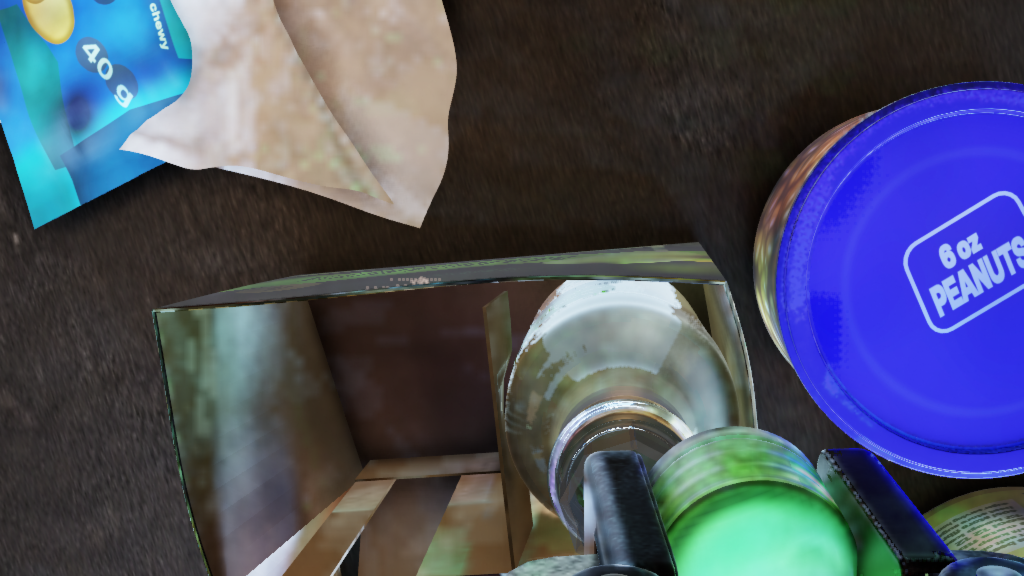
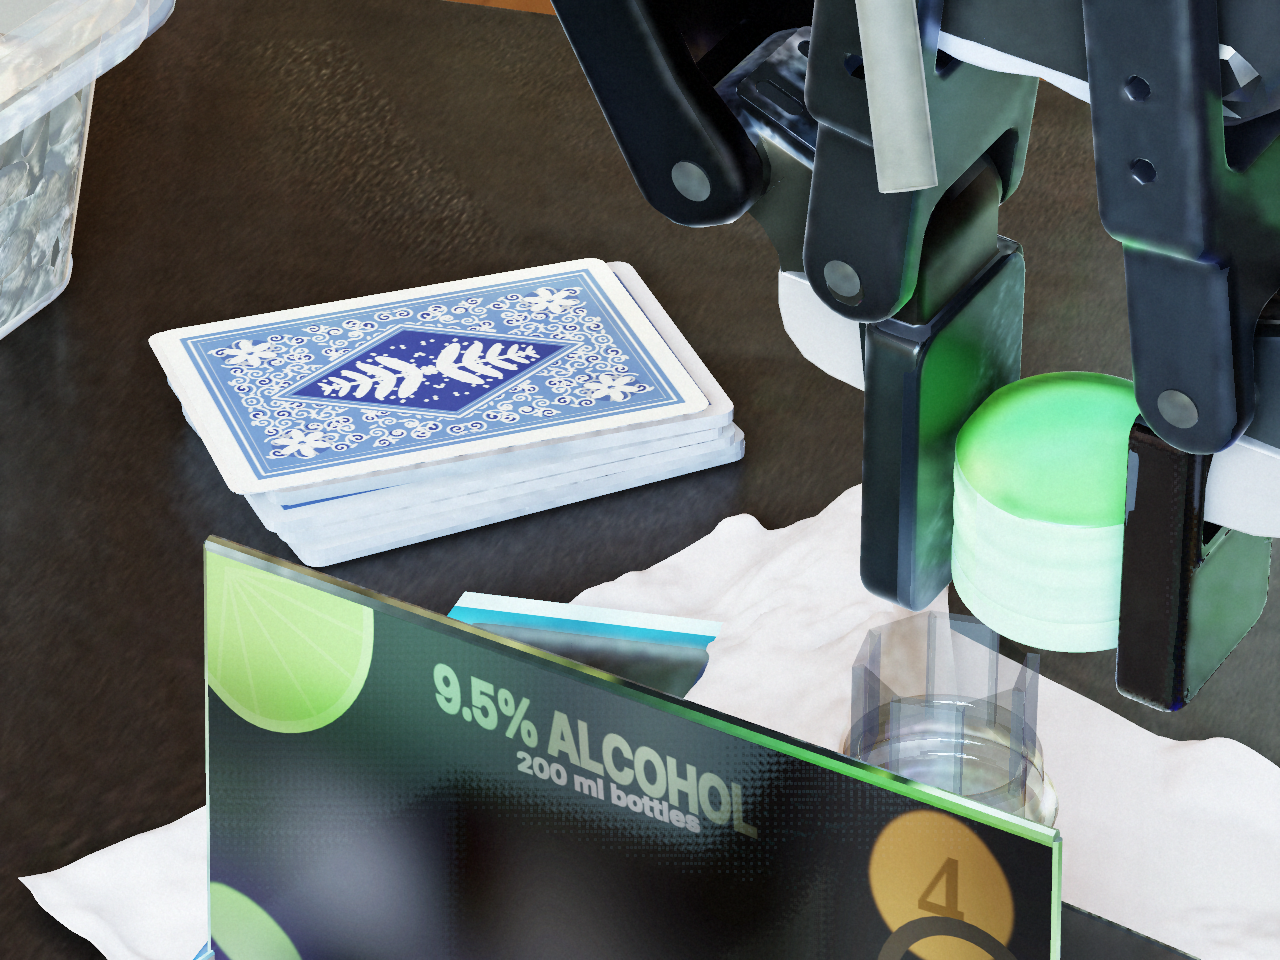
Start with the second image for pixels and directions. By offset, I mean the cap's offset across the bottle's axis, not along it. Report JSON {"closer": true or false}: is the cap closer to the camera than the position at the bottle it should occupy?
{"closer": true}

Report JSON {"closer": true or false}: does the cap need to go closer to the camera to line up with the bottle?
{"closer": false}

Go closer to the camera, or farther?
Farther.

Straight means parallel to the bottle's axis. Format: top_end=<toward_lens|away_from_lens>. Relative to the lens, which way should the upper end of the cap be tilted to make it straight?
top_end=away_from_lens

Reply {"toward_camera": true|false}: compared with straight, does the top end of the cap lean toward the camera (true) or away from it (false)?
{"toward_camera": true}

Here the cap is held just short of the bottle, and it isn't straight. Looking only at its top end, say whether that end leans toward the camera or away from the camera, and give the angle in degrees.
Toward the camera, 10°

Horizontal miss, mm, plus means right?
13.2 mm

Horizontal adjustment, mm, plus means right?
-13.2 mm
